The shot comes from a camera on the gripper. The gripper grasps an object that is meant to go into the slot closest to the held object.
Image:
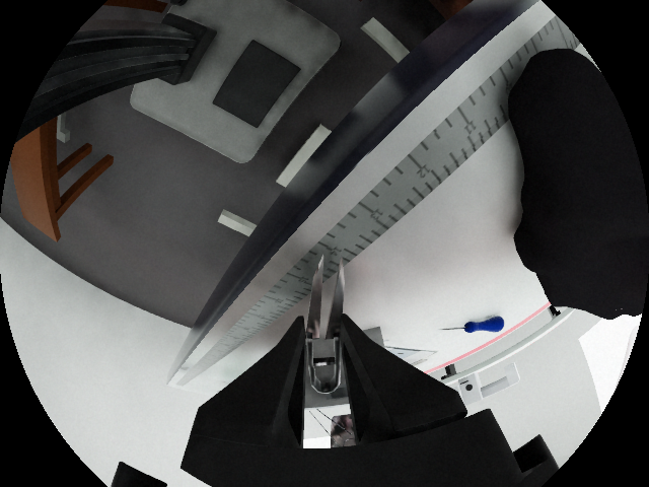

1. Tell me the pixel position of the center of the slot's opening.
[339, 391]
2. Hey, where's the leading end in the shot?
[325, 389]
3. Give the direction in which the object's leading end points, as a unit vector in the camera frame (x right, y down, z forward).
[0.00, 0.90, 0.43]
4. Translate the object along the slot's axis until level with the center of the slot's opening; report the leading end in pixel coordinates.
[327, 389]
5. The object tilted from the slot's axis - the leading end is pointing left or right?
left
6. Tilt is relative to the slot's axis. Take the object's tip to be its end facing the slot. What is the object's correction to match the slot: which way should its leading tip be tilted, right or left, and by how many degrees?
Right, 14 degrees
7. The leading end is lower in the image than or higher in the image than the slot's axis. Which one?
higher
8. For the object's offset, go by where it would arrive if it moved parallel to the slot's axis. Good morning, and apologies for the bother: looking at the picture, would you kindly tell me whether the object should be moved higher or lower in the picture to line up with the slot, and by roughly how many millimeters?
Lower, by 2 mm
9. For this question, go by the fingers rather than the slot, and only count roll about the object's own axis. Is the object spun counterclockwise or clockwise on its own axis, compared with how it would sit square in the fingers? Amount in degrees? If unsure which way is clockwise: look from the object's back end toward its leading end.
0°
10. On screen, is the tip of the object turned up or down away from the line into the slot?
down
